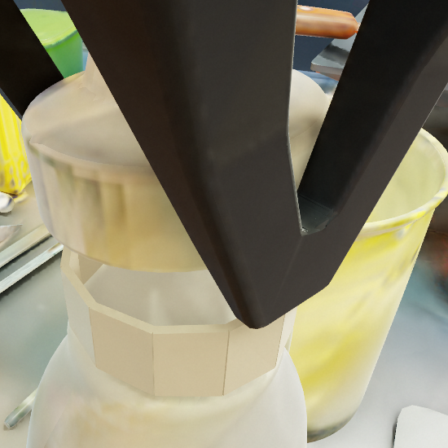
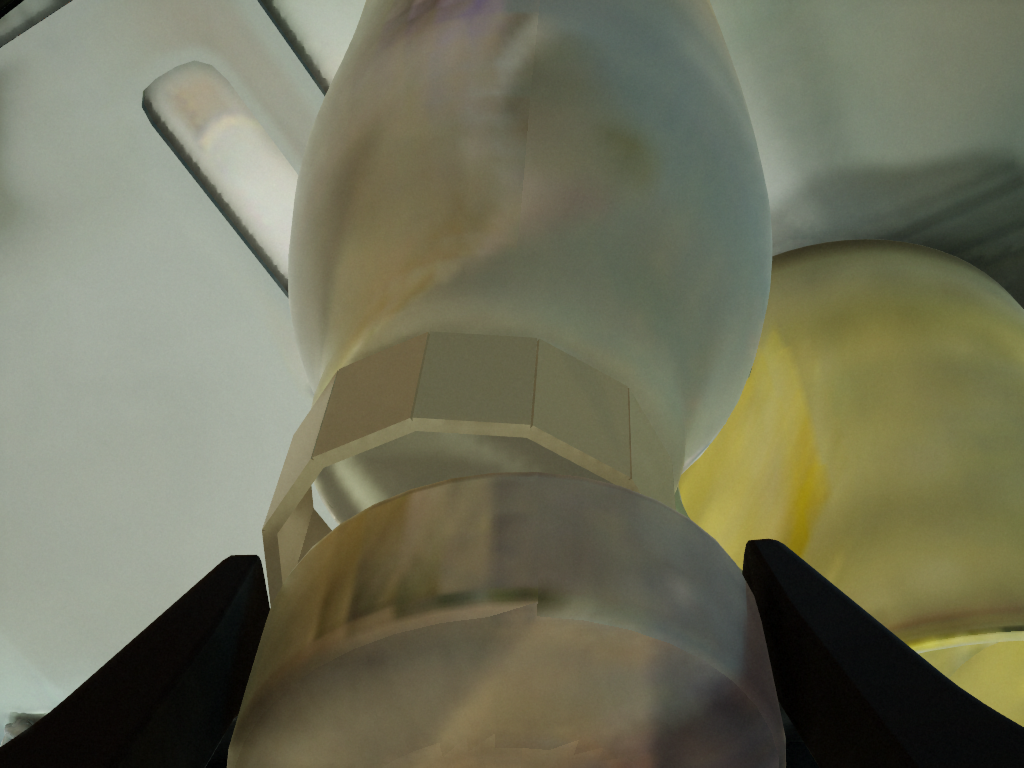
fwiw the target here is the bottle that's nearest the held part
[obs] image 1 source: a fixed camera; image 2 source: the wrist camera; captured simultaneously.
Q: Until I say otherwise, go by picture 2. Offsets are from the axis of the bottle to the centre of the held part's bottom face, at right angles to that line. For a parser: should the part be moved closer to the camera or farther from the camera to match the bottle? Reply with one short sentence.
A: It should be moved closer to the camera.
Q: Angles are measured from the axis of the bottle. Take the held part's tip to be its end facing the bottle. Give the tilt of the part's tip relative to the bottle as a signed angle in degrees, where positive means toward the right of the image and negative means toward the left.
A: -5°
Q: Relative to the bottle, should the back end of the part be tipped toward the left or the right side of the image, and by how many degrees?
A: Toward the left side, 5 degrees
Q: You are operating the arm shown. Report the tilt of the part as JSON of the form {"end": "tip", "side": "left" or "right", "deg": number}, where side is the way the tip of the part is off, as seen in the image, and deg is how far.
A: {"end": "tip", "side": "left", "deg": 5}
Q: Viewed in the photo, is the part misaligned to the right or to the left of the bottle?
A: Right
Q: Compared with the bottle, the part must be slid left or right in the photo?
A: Left
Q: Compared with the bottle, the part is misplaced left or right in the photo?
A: Right
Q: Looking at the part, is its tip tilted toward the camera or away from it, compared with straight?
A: away
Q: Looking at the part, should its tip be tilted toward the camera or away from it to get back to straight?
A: toward
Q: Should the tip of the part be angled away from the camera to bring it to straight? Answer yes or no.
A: no
